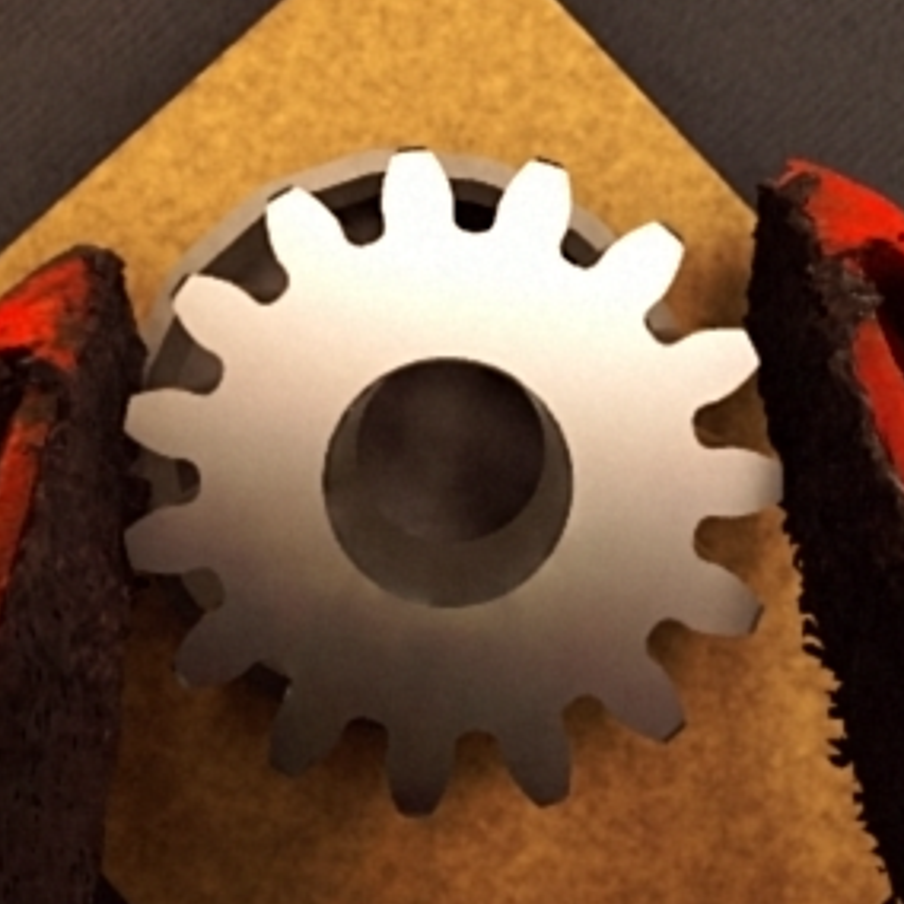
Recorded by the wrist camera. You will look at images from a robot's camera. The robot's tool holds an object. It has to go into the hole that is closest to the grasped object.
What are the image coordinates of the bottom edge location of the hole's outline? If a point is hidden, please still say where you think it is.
(406, 707)
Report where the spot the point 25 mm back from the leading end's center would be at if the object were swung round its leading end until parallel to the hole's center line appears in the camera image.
(456, 467)
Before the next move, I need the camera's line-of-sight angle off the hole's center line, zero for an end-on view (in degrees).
3 degrees
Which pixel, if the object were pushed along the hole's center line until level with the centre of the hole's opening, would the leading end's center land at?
(450, 446)
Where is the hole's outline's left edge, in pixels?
(140, 436)
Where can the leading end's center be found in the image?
(450, 447)
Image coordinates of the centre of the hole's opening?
(406, 436)
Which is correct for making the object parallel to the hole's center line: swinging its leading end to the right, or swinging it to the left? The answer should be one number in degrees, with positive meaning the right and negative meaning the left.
-1
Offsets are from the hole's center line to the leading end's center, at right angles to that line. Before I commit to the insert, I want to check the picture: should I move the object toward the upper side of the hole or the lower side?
Move it toward the upper side in the picture.
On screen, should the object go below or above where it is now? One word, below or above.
above
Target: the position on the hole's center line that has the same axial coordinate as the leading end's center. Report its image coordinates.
(406, 437)
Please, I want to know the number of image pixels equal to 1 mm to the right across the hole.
12.2
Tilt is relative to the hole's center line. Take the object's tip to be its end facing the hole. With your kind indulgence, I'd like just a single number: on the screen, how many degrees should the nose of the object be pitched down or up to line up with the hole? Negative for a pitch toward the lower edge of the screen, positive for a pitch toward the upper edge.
-2°
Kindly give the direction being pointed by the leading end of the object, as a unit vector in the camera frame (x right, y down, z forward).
[0.05, 0.01, 1.00]
